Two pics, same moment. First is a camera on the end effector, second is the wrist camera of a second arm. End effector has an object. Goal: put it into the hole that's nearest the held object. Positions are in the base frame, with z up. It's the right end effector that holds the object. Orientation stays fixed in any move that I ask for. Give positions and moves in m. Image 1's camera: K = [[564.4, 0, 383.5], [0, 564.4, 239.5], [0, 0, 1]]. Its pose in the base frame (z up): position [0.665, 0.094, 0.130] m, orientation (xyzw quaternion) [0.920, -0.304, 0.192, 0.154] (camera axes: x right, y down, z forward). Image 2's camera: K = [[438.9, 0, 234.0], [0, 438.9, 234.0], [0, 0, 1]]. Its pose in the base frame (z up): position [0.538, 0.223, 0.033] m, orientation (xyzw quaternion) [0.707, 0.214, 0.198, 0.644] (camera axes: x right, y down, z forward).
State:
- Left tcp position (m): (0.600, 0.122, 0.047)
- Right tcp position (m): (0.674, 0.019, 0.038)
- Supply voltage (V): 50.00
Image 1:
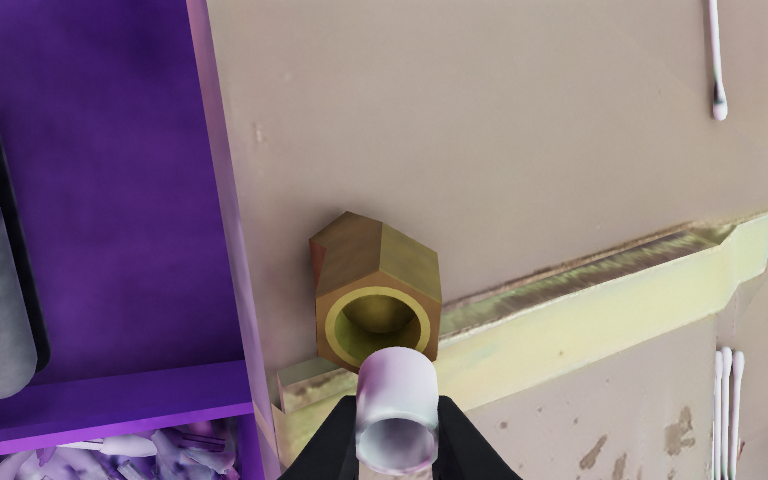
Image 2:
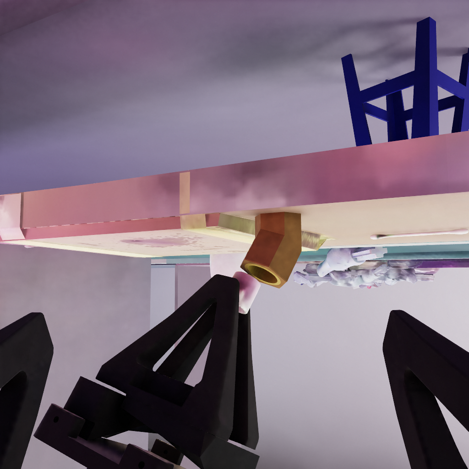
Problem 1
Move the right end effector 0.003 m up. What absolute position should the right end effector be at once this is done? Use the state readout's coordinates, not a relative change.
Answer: (0.674, 0.019, 0.041)

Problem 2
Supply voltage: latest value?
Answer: 50.00 V
